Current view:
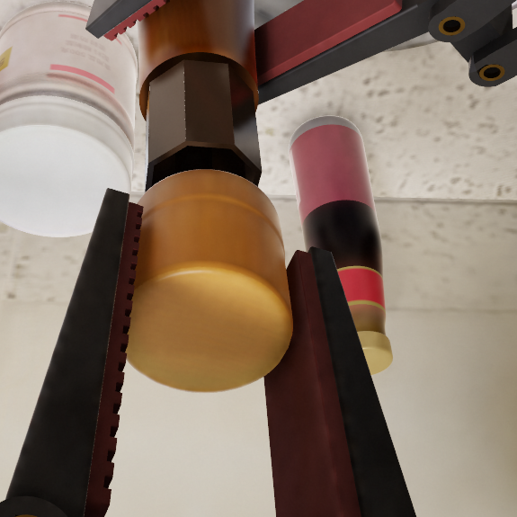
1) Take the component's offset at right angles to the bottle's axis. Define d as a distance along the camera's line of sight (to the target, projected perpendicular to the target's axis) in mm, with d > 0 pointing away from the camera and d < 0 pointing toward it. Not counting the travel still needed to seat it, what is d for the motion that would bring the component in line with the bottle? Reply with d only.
2
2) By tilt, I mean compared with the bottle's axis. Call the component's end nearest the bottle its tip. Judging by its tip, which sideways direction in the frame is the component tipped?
Right
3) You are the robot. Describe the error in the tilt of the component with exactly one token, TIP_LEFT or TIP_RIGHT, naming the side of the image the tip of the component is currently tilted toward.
TIP_RIGHT
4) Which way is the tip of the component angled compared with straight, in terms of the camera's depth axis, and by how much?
Away from the camera, 13°
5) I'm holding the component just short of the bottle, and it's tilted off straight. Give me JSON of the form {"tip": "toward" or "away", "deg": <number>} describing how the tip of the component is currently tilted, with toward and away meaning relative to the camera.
{"tip": "away", "deg": 13}
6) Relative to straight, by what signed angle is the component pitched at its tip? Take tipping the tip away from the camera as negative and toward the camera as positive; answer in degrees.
-13°
